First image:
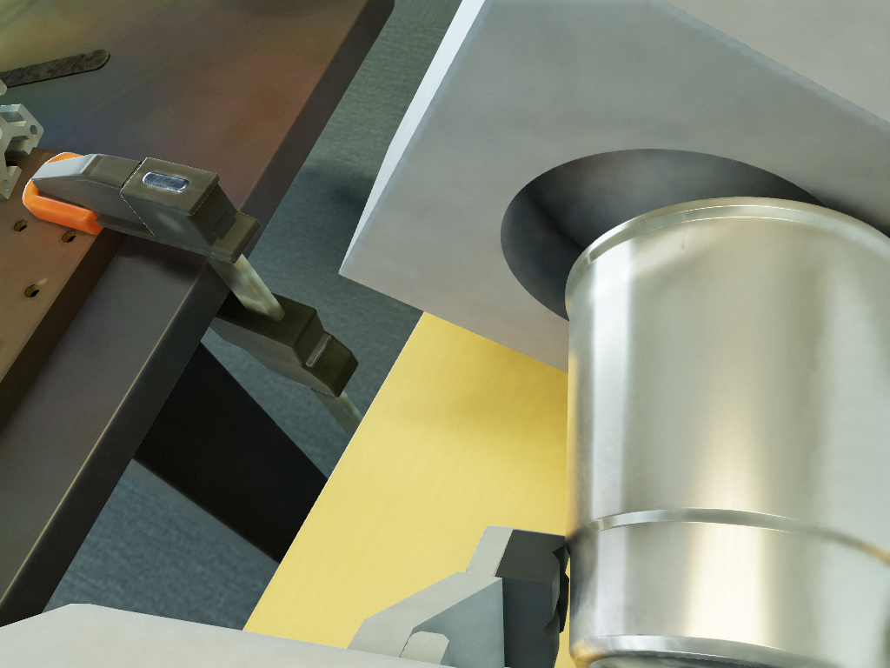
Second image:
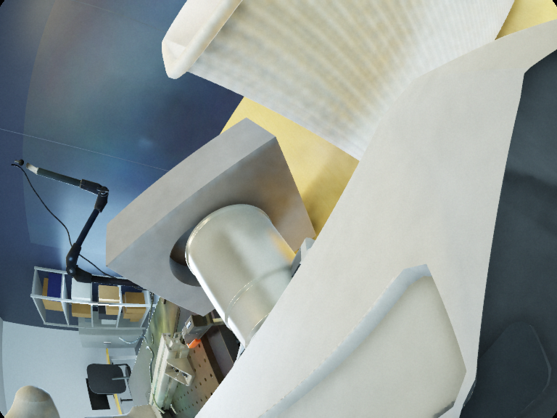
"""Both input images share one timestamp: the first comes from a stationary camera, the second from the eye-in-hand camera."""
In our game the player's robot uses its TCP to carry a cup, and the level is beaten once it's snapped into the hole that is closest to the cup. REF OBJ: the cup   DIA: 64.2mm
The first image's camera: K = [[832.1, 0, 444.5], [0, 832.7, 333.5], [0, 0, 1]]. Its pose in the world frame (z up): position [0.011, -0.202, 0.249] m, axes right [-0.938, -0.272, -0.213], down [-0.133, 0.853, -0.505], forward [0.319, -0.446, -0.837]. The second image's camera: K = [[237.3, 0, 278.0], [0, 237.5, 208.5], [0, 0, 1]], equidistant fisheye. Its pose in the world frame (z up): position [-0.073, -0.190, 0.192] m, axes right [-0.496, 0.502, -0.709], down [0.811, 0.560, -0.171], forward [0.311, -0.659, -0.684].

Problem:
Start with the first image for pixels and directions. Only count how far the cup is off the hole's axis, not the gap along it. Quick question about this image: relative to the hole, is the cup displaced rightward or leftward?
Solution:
It's displaced rightward.
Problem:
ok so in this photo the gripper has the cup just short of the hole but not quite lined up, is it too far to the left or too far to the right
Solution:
too far to the right
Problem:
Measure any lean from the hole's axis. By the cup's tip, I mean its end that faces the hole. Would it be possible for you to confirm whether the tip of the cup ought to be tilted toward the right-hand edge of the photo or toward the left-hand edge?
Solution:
It ought to be tilted toward the right-hand edge.
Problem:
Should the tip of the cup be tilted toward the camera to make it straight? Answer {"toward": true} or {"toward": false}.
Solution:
{"toward": true}
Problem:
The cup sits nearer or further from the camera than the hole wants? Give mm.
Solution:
Further, 3.7 mm.
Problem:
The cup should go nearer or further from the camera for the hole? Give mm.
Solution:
Nearer, 3.7 mm.
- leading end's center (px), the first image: x=730, y=304
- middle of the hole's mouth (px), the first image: x=667, y=268
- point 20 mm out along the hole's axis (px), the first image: x=651, y=355
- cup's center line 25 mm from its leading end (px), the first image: x=729, y=418
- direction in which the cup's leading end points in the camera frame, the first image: [0.18, -0.85, 0.50]
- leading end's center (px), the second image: x=231, y=246
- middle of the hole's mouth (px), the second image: x=216, y=255
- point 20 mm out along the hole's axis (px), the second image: x=227, y=276
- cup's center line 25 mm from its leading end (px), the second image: x=247, y=270
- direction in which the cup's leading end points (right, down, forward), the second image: [-0.53, -0.47, 0.71]
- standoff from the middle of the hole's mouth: 3.9 mm
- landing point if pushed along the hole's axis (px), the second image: x=229, y=242
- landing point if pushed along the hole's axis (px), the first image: x=733, y=287
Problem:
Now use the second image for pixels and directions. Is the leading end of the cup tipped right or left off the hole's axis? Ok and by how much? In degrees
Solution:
3° left
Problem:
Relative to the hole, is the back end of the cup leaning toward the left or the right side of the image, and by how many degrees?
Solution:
Toward the right side, 3 degrees
